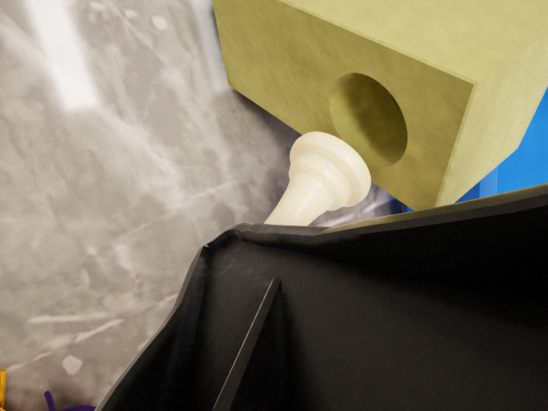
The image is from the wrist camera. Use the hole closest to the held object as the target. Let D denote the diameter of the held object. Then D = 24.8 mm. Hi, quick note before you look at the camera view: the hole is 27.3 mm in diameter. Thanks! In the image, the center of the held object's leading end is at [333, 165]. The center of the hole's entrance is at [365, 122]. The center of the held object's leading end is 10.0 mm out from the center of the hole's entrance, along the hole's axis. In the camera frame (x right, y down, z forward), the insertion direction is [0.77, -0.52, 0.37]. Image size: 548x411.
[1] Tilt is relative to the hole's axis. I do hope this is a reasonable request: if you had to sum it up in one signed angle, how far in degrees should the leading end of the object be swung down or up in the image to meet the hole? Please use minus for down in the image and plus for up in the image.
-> -14°

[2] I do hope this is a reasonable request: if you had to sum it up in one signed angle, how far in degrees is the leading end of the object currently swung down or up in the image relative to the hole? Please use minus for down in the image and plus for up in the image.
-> +14°

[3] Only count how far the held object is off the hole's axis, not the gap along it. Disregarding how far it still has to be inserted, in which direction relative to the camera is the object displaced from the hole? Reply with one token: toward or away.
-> away

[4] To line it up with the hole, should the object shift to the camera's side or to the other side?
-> the camera's side

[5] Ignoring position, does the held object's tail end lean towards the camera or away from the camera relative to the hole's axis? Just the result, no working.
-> towards

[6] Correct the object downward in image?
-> No

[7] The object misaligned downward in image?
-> Yes
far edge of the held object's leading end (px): [314, 177]
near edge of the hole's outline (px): [395, 100]
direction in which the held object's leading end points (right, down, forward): [0.60, -0.69, 0.40]
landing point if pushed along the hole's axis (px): [358, 148]
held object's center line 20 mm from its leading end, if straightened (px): [278, 202]
